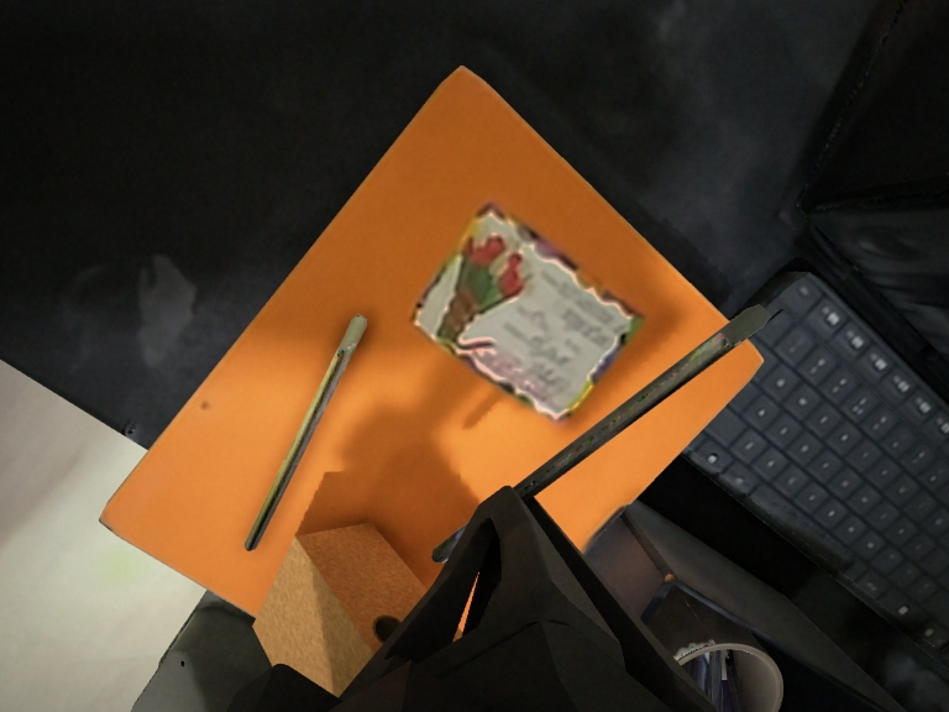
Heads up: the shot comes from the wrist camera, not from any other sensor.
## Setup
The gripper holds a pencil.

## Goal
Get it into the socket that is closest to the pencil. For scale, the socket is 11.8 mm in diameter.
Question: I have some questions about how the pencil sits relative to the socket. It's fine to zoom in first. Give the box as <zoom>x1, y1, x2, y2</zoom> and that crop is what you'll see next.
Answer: <zoom>320, 510, 490, 680</zoom>
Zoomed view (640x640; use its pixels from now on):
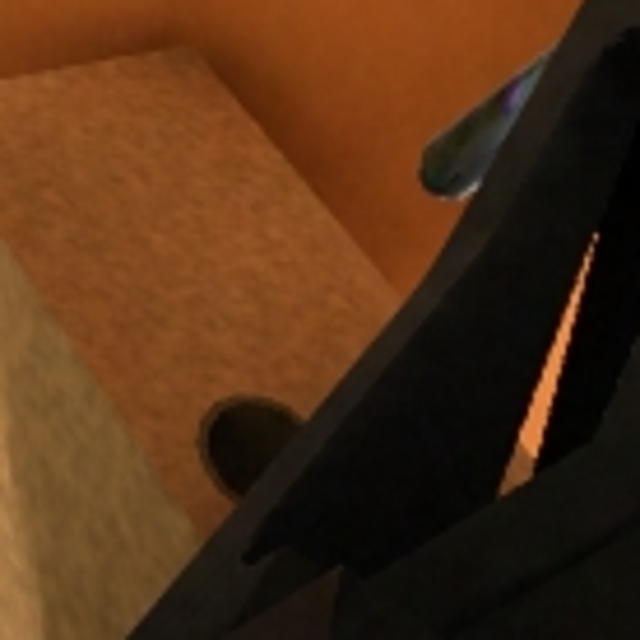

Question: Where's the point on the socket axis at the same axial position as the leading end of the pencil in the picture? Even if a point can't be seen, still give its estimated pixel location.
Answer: [400, 196]

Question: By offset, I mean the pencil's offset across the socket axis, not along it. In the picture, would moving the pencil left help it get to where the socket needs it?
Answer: Yes

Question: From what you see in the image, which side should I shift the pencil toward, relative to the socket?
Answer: The left

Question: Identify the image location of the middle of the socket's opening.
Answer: [264, 455]

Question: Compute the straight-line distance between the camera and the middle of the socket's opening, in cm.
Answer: 19.5 cm

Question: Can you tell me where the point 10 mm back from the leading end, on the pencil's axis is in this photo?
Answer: [503, 125]

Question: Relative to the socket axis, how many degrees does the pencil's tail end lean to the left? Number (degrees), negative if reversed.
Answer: -21

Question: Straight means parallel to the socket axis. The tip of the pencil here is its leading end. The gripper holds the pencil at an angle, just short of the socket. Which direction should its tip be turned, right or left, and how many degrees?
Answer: Right, 21 degrees

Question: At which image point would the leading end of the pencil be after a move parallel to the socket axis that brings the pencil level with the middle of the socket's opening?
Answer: [297, 432]

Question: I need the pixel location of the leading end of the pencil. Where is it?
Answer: [430, 180]

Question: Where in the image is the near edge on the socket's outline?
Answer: [241, 499]

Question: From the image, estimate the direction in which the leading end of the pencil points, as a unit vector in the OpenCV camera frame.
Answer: [-0.72, 0.64, 0.27]

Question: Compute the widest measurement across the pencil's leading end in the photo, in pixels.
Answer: 58

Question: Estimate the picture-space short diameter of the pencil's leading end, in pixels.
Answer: 32

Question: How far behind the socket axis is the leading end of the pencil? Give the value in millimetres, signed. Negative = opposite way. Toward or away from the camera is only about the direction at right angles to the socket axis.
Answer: +5

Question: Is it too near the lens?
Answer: No
